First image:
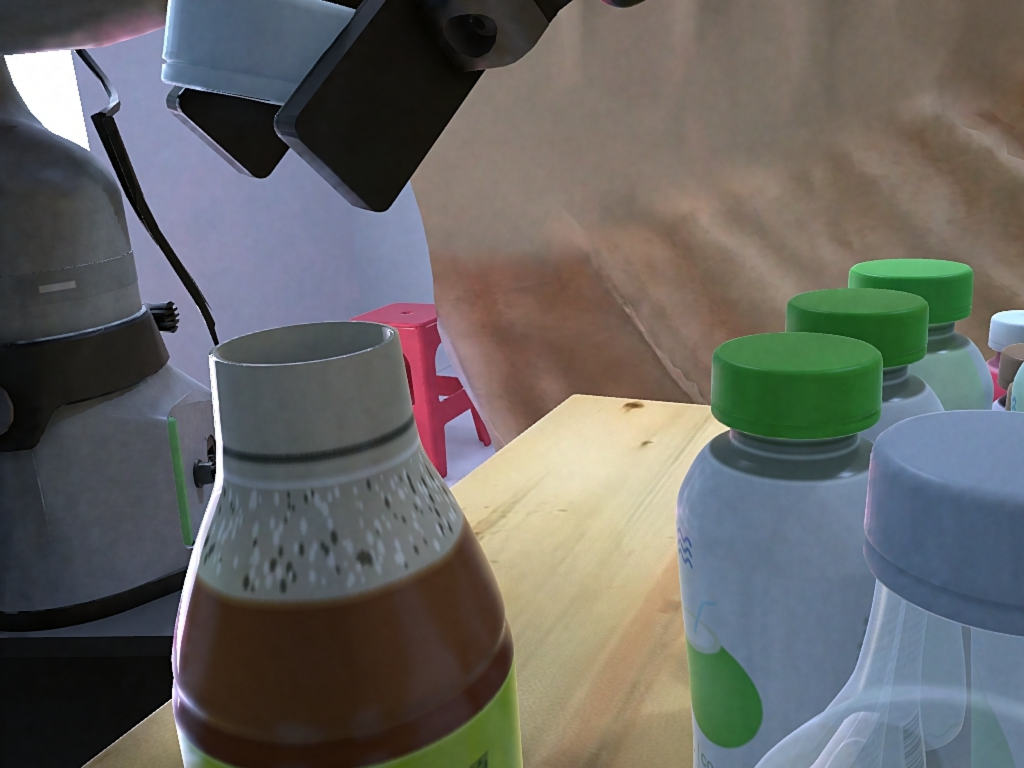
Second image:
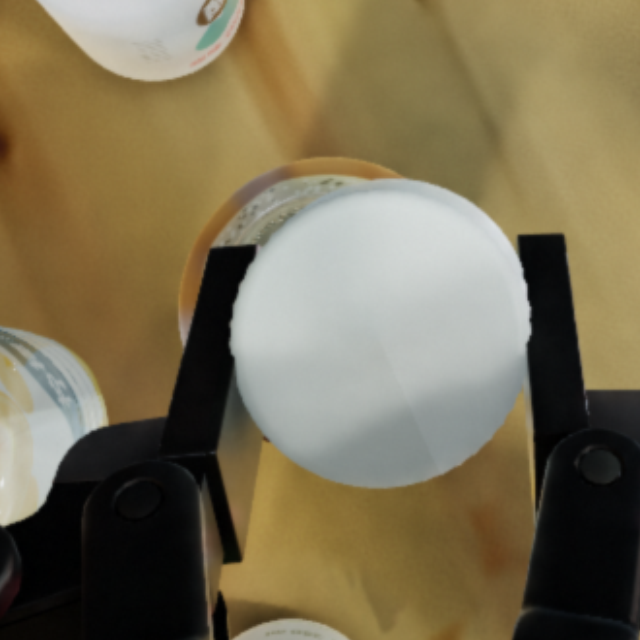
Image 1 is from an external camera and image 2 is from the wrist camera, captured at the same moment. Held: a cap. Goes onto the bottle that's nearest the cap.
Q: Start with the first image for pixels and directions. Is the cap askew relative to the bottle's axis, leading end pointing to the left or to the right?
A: left

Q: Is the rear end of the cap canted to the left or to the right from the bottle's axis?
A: right

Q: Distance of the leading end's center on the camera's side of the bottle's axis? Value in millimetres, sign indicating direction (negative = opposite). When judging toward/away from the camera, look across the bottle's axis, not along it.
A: -13.2

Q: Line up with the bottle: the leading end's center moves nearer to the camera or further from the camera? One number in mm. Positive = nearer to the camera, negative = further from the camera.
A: +13.2

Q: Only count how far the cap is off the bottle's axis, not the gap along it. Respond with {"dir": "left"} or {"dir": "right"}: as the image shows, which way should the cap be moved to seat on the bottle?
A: {"dir": "left"}

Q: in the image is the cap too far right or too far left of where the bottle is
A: too far right

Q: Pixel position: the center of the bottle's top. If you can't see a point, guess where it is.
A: (305, 341)

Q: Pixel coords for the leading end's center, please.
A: (281, 104)

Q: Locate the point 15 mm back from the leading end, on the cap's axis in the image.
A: (290, 12)

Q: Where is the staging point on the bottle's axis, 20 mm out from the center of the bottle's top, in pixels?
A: (289, 224)

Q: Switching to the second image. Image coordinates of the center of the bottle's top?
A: (319, 285)

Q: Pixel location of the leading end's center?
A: (392, 317)

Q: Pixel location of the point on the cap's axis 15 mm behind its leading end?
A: (380, 339)

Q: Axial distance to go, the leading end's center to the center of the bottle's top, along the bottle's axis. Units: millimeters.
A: 39.4 mm

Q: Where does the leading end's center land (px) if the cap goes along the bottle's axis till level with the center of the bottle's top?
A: (386, 324)

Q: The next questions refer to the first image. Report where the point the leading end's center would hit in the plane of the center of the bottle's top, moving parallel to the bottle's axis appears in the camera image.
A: (310, 325)

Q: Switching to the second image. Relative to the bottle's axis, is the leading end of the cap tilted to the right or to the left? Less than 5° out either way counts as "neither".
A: right

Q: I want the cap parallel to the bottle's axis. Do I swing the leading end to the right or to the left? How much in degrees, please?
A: left, 6°
